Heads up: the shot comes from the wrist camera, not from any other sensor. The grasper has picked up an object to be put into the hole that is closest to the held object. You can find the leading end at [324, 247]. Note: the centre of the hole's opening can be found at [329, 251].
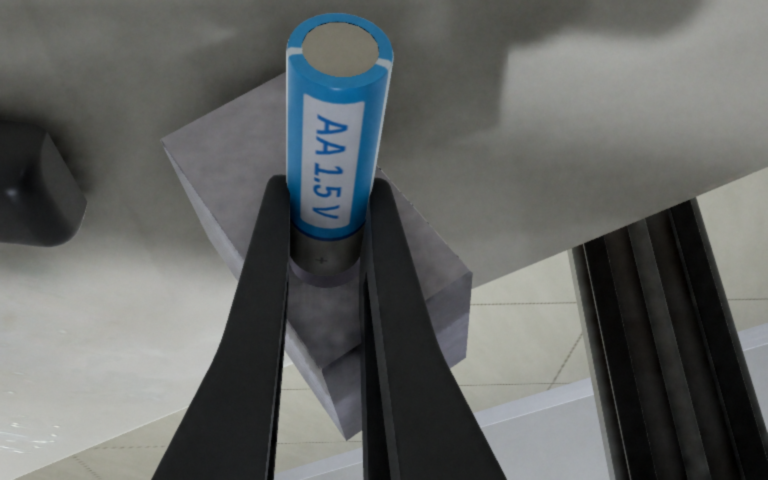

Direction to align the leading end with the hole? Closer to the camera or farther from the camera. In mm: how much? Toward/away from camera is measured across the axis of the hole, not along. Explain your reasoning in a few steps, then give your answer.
Leading end at [324, 247], hole at [329, 251]
Gap along the axis ≈ 4.9 mm
Pushed straight in, it lands at [327, 260]
Its miss has a component of 8.4 px closer to the camera
Scale that way ≈ 4.45 px/mm
Offset = 8.4 / 4.45 = 1.9 mm
Answer: farther, 1.9 mm
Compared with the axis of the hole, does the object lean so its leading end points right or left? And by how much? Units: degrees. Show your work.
Leading end at [324, 247]
50 mm back along its center line: [340, 48]
If it were straight, that would be at [275, 51]
The difference has a component of 64.0 px right
At about 7.68 px/mm, that's 64.0 / 7.68 = 8.3 mm
Its rear end leans asin(8.3 / 50) = 10° that way, so its leading end points left
Answer: left, 10 degrees
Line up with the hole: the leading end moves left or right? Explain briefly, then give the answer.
Leading end at [324, 247], hole at [329, 251]
Gap along the axis ≈ 4.9 mm
Pushed straight in, it lands at [327, 260]
Its miss has a component of 3.4 px left
Scale that way ≈ 5.21 px/mm
Offset = 3.4 / 5.21 = 0.7 mm
Answer: right
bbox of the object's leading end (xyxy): [287, 216, 361, 280]
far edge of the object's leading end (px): [317, 217]
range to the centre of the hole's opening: 14.7 cm
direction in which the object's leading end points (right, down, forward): [-0.11, 0.53, 0.84]
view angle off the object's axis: 31 degrees
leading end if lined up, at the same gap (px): [325, 238]
